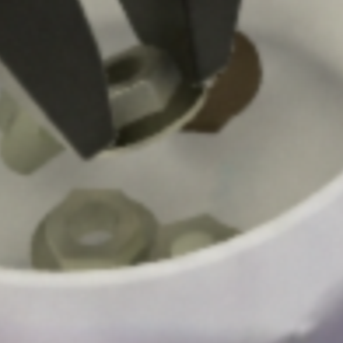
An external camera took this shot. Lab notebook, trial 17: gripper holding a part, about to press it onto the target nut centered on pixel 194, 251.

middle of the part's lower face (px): (142, 115)
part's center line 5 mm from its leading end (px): (121, 73)
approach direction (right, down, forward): [0.05, 0.57, 0.82]
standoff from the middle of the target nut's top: 1.86 cm
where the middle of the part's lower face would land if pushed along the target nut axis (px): (158, 223)
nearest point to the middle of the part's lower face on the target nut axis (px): (180, 144)
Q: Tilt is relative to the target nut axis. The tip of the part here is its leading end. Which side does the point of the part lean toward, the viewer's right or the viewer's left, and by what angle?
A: The viewer's right, 15.9°
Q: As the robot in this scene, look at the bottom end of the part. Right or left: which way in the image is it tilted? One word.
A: right
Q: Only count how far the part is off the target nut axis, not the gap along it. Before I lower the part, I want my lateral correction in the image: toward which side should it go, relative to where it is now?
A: The right.
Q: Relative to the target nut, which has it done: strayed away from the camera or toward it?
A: away
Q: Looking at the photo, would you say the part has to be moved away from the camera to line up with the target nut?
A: No
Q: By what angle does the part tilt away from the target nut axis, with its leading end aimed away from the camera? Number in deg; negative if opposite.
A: -27.5
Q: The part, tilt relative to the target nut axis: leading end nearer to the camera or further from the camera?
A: nearer
